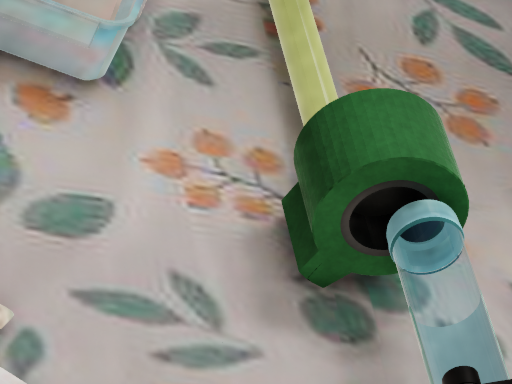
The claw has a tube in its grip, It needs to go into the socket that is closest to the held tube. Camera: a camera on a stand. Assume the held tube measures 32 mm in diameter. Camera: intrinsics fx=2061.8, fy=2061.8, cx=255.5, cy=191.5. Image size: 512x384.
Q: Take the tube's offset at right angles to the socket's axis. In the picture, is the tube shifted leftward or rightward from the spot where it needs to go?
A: It's shifted rightward.

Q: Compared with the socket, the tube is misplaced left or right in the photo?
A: Right

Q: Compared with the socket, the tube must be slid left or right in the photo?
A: Left

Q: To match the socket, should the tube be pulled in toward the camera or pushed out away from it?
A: Pulled in

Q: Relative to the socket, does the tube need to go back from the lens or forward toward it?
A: Forward toward the lens, 4.5 mm.

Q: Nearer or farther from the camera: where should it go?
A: nearer
